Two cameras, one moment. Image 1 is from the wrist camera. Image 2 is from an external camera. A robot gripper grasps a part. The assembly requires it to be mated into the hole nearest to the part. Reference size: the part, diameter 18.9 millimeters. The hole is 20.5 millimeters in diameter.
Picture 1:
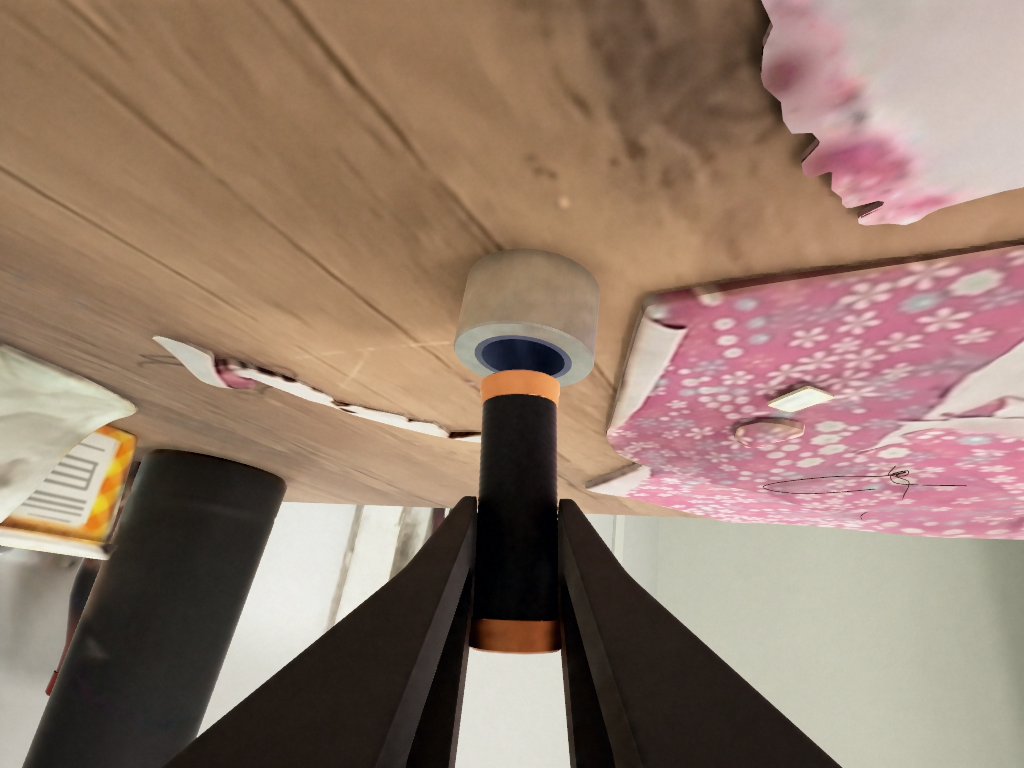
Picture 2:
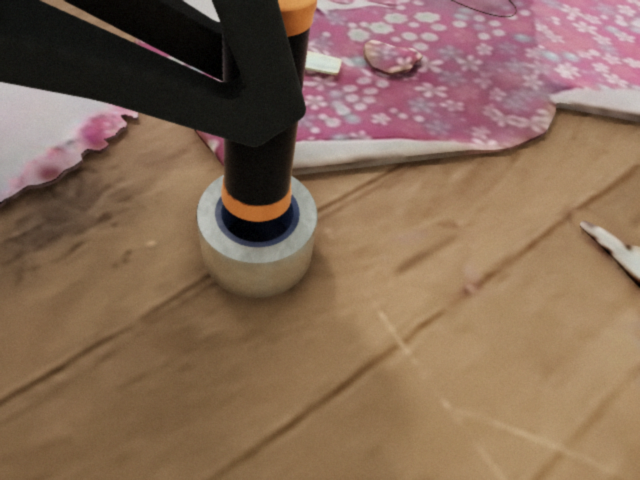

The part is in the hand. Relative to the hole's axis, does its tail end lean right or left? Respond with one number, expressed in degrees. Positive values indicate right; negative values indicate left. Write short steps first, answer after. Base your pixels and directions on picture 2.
Leading end at x=256, y=197
10 mm back along its center line: x=258, y=170
If it were straight, that would be at x=256, y=173
The difference has a component of 1.7 px right
At about 3.88 px/mm, that's 1.7 / 3.88 = 0.4 mm
Its tail end leans asin(0.4 / 10) = 2° that way, so its leading end points left
Final answer: 2

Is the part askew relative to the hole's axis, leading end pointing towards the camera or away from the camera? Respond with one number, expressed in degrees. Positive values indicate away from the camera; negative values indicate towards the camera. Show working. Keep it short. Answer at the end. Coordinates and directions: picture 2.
If it were straight, the part would be seen about 38° from end-on
It's seen about 45° from end-on
Its tail end leans 45 - 38 = 7° away from the camera, so its leading end points towards the camera
Final answer: -7
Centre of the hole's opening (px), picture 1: x=522, y=359
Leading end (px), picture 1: x=520, y=383
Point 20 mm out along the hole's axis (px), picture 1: x=511, y=436
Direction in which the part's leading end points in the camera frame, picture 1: [0.02, -0.94, 0.35]
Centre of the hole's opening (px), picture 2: x=257, y=211
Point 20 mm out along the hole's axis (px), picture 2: x=257, y=165
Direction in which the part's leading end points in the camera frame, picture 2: [-0.14, 0.64, 0.75]
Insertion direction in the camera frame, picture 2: [-0.10, 0.54, 0.83]
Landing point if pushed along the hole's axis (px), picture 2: x=256, y=211
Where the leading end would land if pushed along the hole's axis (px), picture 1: x=523, y=359
